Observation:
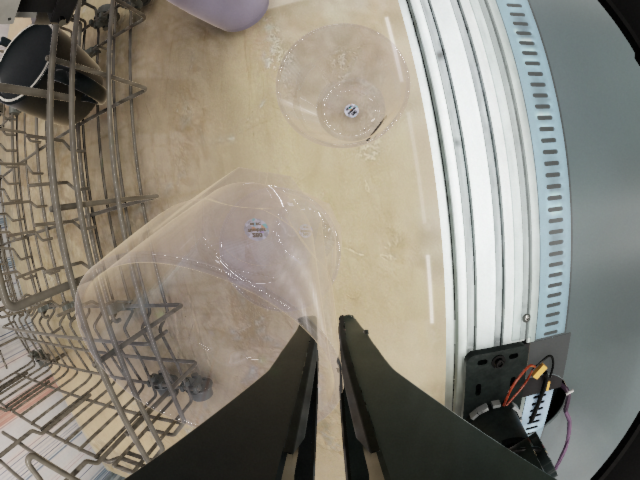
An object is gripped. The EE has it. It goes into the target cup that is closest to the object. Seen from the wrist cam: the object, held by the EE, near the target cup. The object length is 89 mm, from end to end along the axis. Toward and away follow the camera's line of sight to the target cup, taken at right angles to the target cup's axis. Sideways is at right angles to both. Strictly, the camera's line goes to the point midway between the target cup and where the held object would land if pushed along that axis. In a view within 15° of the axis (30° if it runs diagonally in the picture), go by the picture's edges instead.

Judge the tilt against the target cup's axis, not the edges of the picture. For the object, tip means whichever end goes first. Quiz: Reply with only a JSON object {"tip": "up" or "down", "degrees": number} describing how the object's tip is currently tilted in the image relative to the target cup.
{"tip": "up", "degrees": 21}
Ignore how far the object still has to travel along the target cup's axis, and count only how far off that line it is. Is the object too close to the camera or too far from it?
Too close
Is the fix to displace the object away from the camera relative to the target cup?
Yes
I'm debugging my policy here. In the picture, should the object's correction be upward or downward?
Downward
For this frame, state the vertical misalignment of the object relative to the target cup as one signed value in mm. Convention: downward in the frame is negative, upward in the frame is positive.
+18 mm
